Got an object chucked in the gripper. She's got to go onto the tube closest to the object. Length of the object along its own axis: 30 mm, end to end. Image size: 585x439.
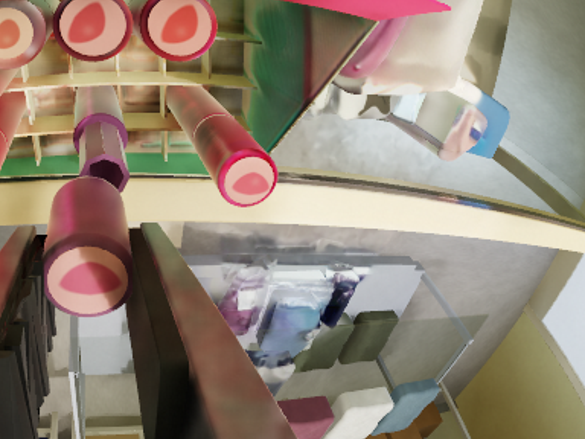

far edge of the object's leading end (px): [90, 241]
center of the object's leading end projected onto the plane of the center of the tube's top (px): [87, 186]
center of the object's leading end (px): [87, 209]
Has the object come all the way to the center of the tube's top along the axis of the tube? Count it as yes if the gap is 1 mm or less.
no
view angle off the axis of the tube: 26°
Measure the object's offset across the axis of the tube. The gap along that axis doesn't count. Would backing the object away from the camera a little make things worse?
Yes
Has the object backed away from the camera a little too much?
Yes
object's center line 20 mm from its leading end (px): [87, 252]
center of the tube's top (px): [104, 176]
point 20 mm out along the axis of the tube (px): [108, 217]
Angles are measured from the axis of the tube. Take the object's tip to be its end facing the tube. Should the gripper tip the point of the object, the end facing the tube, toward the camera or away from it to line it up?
Toward the camera
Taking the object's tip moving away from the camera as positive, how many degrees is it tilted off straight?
6°
